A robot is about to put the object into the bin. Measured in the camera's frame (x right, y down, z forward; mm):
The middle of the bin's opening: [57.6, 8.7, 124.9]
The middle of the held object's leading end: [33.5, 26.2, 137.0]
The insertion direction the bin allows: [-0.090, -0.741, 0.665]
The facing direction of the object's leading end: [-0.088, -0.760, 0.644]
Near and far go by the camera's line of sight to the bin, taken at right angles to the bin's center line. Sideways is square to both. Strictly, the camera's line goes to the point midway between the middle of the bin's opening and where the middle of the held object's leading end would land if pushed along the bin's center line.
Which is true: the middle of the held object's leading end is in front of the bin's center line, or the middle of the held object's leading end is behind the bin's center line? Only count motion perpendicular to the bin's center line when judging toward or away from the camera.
Behind

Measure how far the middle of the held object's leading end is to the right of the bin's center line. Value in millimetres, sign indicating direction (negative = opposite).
-30.9

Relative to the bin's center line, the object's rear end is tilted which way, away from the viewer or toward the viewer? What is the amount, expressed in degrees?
Away, 1 deg

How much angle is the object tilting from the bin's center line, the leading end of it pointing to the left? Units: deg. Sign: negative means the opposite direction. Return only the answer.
-1
